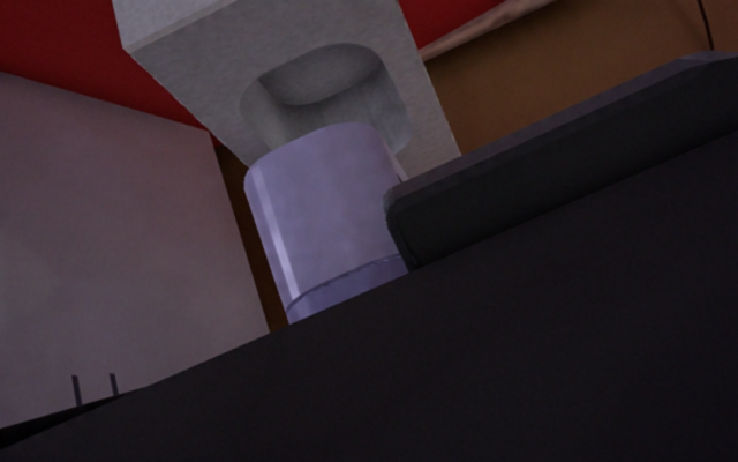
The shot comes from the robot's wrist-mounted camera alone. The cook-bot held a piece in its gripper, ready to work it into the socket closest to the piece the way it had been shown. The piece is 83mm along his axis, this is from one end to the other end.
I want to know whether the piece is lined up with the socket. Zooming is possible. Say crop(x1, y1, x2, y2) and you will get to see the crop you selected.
crop(70, 0, 490, 420)
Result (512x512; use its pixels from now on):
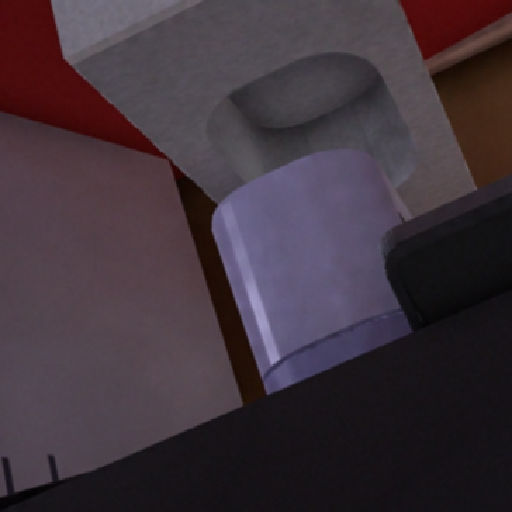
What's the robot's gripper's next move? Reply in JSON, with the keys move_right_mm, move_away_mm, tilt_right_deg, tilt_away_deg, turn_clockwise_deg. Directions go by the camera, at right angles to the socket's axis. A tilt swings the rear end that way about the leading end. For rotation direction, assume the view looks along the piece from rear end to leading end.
{"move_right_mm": 3.4, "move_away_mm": 0.5, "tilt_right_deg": -2, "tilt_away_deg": -4, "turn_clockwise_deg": 0}
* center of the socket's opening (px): [322, 148]
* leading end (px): [320, 221]
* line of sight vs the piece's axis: 65.6°
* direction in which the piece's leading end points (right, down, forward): [-0.34, -0.87, 0.34]
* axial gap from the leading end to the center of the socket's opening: 10.5 mm
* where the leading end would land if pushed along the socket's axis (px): [297, 154]
